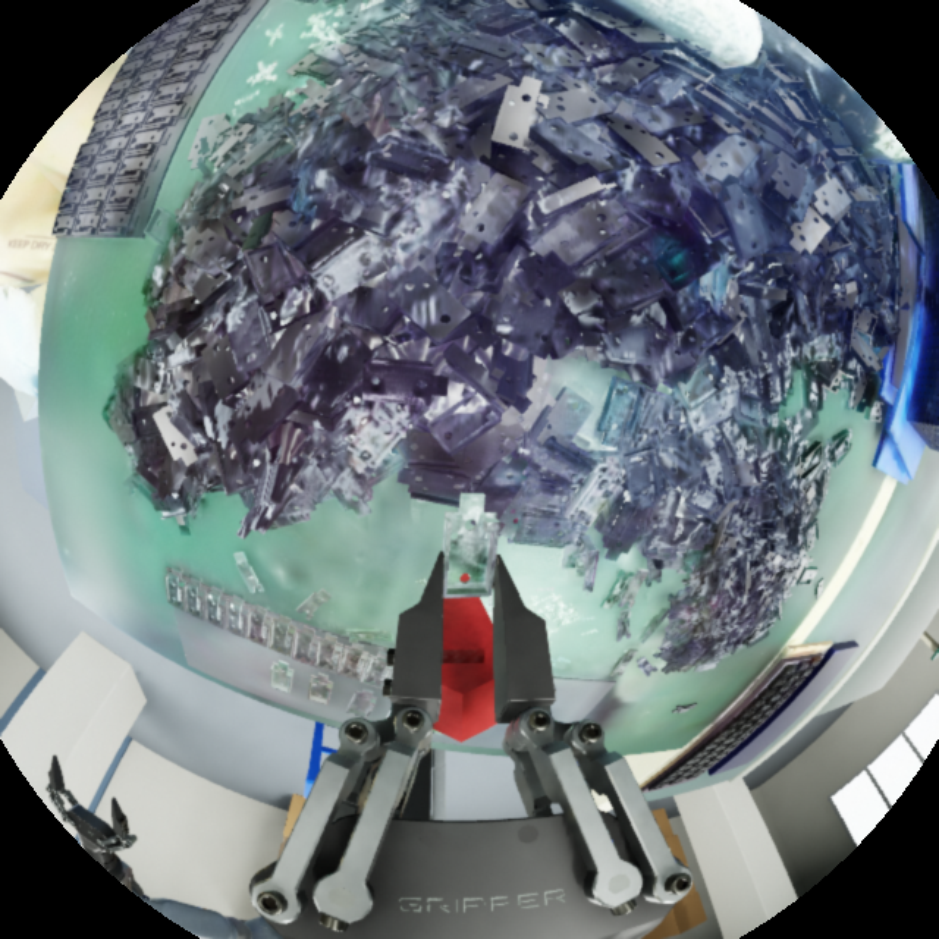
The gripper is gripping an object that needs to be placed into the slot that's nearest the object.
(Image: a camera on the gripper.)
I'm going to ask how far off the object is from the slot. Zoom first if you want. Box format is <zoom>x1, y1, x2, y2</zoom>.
<zoom>330, 460, 600, 730</zoom>
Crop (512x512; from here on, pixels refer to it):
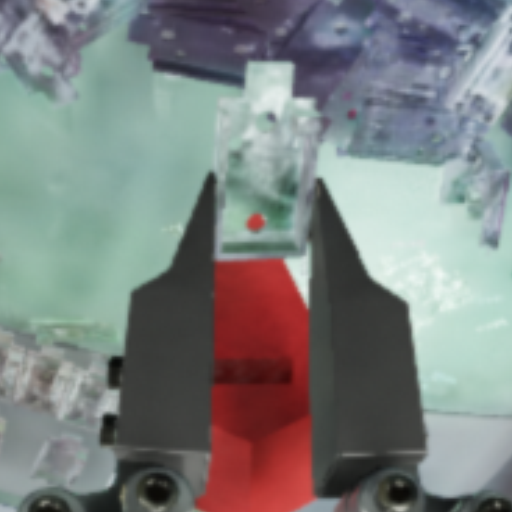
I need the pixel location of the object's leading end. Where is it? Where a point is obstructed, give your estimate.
(256, 252)
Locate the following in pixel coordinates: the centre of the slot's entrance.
(248, 370)
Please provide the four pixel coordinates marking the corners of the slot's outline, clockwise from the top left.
(203, 357), (293, 357), (295, 383), (202, 383)
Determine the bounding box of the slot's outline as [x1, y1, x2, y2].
[202, 357, 295, 383]
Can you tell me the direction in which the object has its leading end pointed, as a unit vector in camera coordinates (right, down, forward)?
[-0.09, 0.99, 0.14]
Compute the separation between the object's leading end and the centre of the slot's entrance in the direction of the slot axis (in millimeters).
32.6 mm
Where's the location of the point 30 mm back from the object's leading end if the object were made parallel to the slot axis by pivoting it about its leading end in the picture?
(260, 119)
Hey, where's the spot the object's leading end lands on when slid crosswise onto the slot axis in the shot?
(251, 261)
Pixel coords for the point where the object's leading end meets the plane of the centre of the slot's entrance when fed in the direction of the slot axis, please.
(253, 360)
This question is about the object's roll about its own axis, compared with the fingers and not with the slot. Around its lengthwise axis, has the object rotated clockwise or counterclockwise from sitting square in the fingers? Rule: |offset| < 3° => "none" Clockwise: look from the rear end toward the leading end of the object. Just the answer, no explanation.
counterclockwise
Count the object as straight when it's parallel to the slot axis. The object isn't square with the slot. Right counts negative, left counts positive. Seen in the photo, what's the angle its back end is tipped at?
-3°
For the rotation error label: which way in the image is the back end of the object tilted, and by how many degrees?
Right, 3°
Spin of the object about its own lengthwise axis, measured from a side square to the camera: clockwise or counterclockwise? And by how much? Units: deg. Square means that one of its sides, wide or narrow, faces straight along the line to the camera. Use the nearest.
counterclockwise, 15°
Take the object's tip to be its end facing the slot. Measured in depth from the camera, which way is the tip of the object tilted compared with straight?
Toward the camera
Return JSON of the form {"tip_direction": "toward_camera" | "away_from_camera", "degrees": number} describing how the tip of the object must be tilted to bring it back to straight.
{"tip_direction": "away_from_camera", "degrees": 12}
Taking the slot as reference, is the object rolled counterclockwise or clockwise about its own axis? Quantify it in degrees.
counterclockwise, 10°
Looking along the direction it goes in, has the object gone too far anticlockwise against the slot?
Yes
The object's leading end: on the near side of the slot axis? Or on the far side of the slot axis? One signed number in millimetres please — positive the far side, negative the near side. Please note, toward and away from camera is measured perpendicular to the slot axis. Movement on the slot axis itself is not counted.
3.1
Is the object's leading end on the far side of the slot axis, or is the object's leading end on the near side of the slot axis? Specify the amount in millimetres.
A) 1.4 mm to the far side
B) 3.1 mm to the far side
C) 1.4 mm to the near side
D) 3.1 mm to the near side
B
